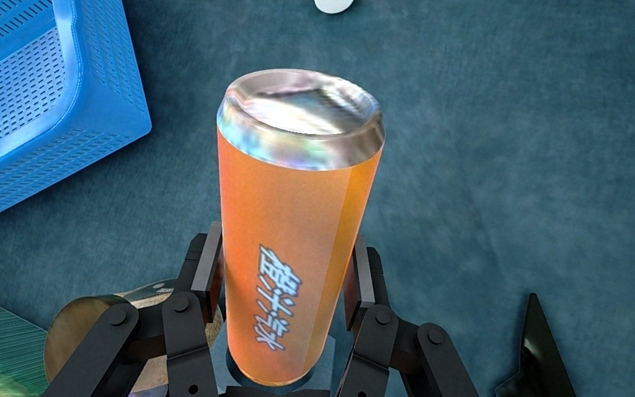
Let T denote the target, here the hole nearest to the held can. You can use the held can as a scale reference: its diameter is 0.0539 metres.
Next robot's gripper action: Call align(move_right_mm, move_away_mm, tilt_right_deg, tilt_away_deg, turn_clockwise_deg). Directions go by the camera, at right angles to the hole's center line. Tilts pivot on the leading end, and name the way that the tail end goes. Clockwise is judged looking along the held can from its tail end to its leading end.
align(-1.2, 3.7, 0, 16, 0)
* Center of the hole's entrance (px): [272, 353]
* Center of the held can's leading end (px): [276, 341]
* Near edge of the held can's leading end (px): [271, 386]
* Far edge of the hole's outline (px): [276, 320]
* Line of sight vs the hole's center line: 43°
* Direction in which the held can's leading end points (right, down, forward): [-0.14, 0.76, 0.64]
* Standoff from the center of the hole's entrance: 0.0135 m
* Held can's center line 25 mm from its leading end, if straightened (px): [279, 307]
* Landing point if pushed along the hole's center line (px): [274, 358]
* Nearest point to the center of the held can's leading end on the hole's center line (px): [274, 336]
